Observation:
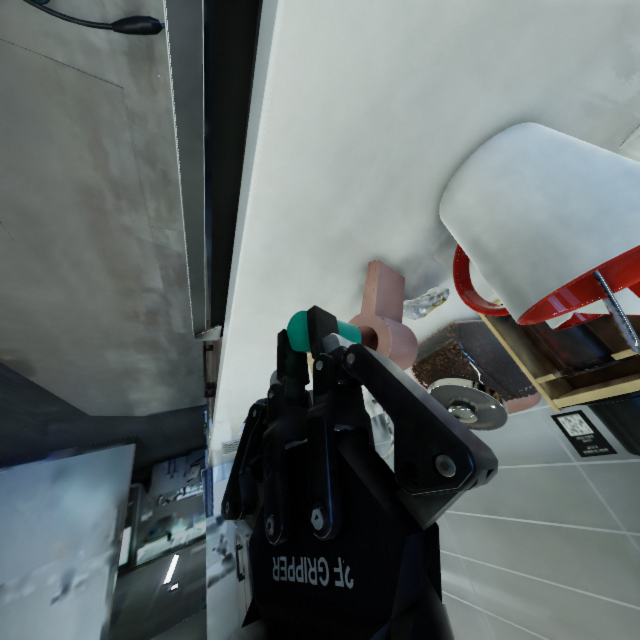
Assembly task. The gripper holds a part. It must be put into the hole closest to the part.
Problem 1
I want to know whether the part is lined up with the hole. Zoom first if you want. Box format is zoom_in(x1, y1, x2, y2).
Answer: zoom_in(270, 270, 400, 400)
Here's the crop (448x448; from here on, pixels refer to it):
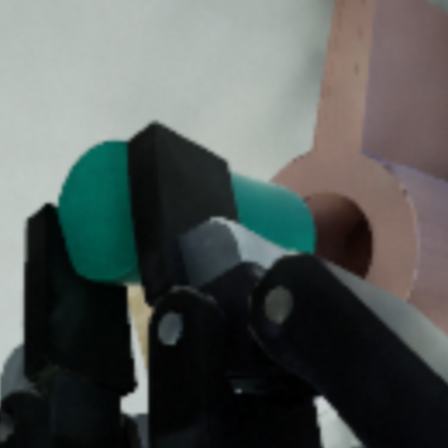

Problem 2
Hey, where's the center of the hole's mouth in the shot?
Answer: (322, 247)

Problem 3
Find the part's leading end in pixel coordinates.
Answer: (267, 239)

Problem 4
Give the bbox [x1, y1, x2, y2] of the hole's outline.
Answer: [277, 191, 373, 304]

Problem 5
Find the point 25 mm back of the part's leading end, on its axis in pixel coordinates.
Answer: (210, 228)

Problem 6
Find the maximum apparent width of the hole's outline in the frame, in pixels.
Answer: 114

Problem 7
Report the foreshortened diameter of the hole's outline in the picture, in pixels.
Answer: 95

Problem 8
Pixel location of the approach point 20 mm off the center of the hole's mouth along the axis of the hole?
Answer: (278, 239)

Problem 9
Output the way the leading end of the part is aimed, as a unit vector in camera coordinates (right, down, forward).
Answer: [0.62, 0.16, 0.76]

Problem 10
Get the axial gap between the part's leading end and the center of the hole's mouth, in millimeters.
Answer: 25

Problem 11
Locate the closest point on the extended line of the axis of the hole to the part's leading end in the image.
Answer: (266, 237)

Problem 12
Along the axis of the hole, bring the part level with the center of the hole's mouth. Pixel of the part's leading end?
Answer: (323, 249)

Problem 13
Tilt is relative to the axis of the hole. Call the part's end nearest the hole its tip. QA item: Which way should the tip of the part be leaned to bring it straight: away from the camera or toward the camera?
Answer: The tip should be leaned 7° toward the camera.

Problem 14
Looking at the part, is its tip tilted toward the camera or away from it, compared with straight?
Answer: away

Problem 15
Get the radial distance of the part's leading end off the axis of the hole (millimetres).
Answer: 1

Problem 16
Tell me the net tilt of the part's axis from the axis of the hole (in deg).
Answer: 7
